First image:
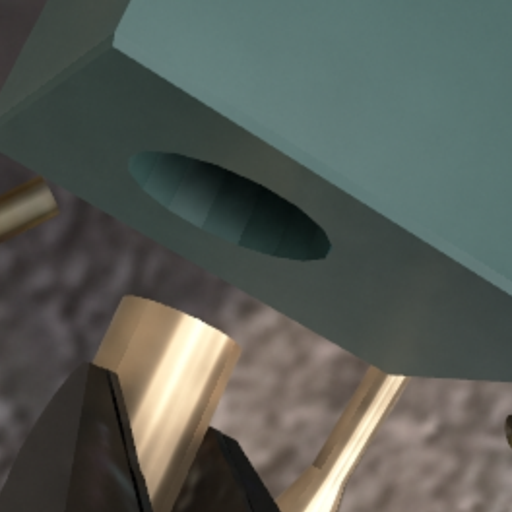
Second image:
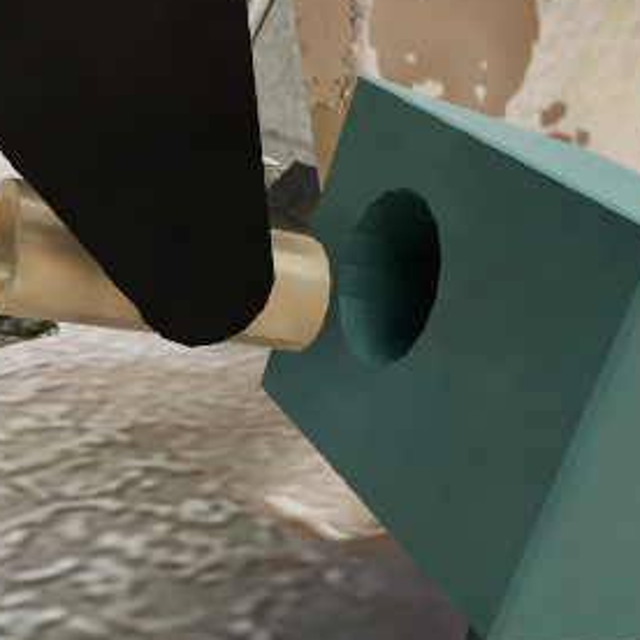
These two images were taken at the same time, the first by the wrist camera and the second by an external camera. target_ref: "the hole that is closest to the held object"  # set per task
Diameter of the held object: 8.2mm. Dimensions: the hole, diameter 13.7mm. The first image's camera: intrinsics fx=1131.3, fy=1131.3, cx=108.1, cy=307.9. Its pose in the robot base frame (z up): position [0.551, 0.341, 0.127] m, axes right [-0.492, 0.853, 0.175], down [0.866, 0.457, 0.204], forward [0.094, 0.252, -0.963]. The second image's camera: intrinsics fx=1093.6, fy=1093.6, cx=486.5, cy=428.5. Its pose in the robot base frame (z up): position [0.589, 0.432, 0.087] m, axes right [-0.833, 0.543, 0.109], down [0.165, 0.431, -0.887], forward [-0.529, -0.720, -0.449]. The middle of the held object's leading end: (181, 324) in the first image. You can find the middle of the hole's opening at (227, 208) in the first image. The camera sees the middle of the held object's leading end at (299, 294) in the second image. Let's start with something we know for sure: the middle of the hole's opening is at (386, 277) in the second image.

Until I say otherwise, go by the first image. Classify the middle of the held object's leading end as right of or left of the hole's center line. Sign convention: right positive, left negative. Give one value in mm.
0.5

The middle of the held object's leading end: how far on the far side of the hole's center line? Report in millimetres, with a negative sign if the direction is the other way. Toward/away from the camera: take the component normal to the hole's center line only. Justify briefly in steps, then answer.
The first image: leading end at (181, 324), hole at (227, 208)
The second image: leading end at (299, 294), hole at (386, 277)
Let g be the gap along the axis, d the offset away from the first image's camera, and s the offset to the right in the first image
s ≈ 0.5 mm
In the first image it looks 7.9 mm out along the axis: 0.96 g + 0.29 d = 7.9
In the second image it looks 2.4 mm across the axis (down is positive): 1.0 d - 0.09 s = 2.4
Solving: g = 7.5 mm, d = 2.4 mm
So: 2.4

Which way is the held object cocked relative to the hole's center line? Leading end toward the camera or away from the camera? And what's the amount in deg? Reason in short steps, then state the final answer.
If it were straight, the held object would be seen about 79° from end-on
It's seen about 80° from end-on
Its tail end leans 80 - 79 = 1° away from the camera, so its leading end points toward the camera
So: 1 degree toward
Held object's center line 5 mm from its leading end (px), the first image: (149, 395)
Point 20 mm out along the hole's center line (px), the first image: (91, 500)
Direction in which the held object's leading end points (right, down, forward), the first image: [0.42, -0.90, 0.15]
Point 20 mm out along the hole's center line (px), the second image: (133, 226)
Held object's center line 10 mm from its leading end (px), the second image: (168, 273)
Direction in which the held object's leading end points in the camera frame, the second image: [0.77, 0.06, 0.64]
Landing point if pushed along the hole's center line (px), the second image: (385, 309)
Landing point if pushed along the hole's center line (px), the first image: (229, 221)

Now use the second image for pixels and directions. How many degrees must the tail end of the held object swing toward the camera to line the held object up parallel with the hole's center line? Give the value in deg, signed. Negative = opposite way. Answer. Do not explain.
-1
